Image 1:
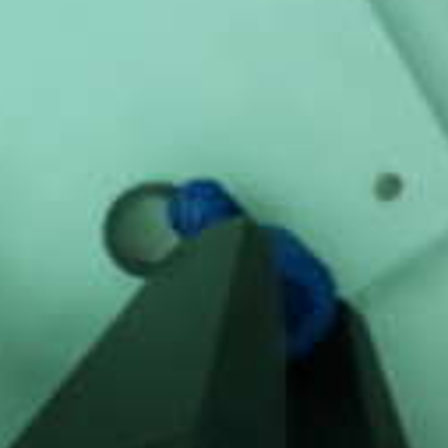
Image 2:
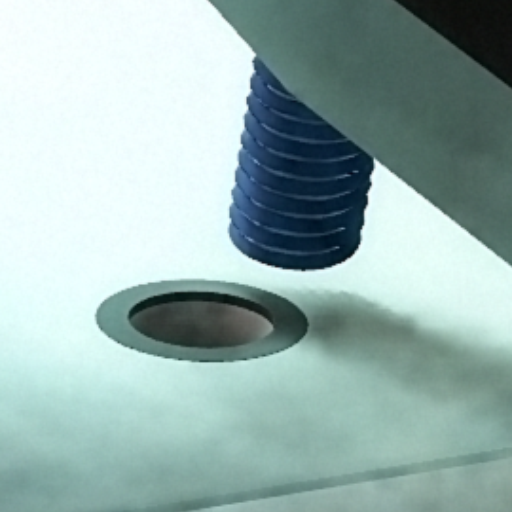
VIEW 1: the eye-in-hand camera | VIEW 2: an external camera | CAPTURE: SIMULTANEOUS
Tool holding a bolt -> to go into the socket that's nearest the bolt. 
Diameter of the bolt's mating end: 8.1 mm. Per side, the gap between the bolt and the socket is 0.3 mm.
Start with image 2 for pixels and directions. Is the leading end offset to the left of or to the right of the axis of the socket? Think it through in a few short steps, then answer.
Leading end at [293, 235], socket at [201, 319]
Gap along the axis ≈ 4.3 mm
Pushed straight in, it lands at [289, 301]
Its miss has a component of 86.9 px to the right
Scale that way ≈ 16.66 px/mm
Offset = 86.9 / 16.66 = 5.2 mm
Final answer: Right

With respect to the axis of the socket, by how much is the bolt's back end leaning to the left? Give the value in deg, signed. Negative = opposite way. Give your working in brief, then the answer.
Leading end at [293, 235]
10 mm back along its center line: [317, 93]
If it were straight, that would be at [301, 79]
The difference has a component of 16.4 px to the right
At about 16.96 px/mm, that's 16.4 / 16.96 = 1.0 mm
Its back end leans asin(1.0 / 10) = 6° that way, so its leading end points to the left
Final answer: -6

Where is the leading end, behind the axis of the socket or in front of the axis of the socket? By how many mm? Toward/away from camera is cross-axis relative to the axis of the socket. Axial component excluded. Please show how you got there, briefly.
Image 2: leading end at [293, 235], socket at [201, 319]
Image 1: leading end at [197, 206], socket at [152, 230]
Let g be the gap along the axis, d the offset away from image 2's camera, and s the offset to the right in image 2
s ≈ 5.2 mm
In image 2 it looks 5.3 mm out along the axis: 0.92 g + 0.39 d = 5.3
In image 1 it looks 0.6 mm out along the axis: 0.29 g - 0.84 d + 0.45 s = 0.6
Solving: g = 4.3 mm, d = 3.5 mm
Final answer: Behind, 3.5 mm

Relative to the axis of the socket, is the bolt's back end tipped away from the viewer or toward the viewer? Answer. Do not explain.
Toward
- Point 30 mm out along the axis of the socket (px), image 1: [199, 302]
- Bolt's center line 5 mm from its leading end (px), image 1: [209, 221]
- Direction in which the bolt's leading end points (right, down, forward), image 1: [-0.26, -0.32, 0.91]
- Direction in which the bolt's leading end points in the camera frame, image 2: [-0.08, 0.83, 0.55]
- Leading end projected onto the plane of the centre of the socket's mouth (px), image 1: [190, 199]

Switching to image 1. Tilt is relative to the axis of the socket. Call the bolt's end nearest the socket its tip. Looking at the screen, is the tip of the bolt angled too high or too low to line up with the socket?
Too high
